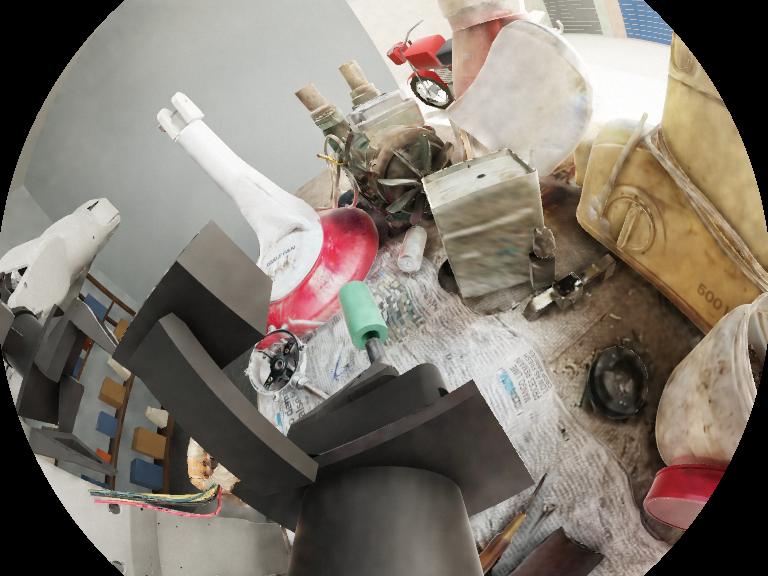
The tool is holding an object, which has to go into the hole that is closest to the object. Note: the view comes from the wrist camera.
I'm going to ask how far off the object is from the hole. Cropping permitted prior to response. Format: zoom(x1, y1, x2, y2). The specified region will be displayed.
zoom(310, 290, 410, 390)
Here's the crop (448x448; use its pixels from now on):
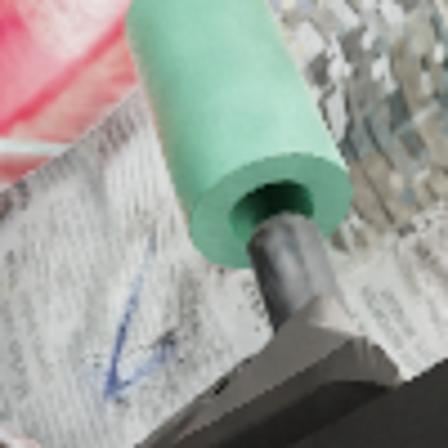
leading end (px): (279, 232)
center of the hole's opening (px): (272, 213)
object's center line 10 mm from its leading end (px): (296, 280)
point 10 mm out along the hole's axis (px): (290, 258)
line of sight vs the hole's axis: 51 deg
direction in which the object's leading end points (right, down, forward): [-0.30, -0.65, 0.70]
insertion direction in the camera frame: [-0.32, -0.60, 0.73]
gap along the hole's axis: 2 mm
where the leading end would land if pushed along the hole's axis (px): (275, 221)
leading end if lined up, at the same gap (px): (276, 224)
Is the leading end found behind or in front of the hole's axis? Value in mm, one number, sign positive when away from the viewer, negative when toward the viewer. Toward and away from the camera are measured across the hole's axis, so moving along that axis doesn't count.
2
